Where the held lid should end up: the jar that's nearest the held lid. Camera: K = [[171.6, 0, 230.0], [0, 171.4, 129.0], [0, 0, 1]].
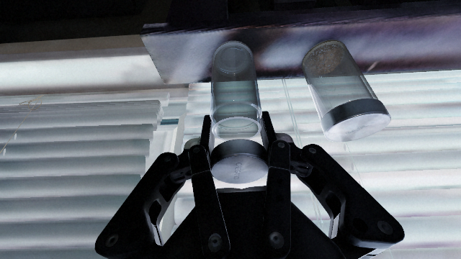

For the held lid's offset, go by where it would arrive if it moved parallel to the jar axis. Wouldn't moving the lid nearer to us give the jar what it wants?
Yes
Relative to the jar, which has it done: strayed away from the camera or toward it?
away
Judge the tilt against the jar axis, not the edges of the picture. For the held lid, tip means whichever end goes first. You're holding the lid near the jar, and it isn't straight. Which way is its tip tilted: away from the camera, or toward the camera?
away
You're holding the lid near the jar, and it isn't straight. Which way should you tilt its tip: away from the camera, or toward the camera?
toward
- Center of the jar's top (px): (236, 130)
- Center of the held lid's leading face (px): (238, 156)
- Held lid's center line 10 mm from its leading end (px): (239, 167)
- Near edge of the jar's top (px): (235, 116)
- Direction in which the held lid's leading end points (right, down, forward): [-0.02, -0.74, 0.67]
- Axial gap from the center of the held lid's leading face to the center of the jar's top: 16 mm
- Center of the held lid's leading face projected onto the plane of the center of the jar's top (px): (237, 138)
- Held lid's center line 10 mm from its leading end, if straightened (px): (239, 168)
